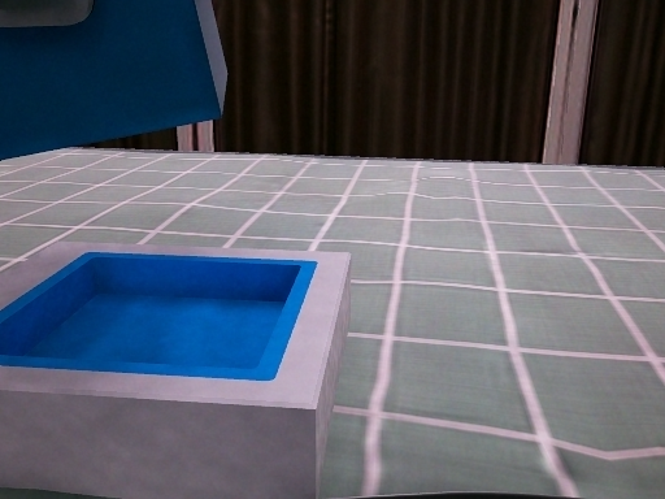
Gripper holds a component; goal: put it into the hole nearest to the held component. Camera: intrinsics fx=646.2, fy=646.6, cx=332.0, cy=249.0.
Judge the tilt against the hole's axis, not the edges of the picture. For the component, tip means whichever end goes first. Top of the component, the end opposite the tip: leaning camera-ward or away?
Camera-ward
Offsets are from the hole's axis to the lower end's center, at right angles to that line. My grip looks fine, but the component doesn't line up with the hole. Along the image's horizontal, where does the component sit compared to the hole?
To the left of it.
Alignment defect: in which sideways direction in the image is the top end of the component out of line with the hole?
Left
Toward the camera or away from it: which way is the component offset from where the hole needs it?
Away
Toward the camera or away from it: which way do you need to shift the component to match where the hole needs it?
Toward
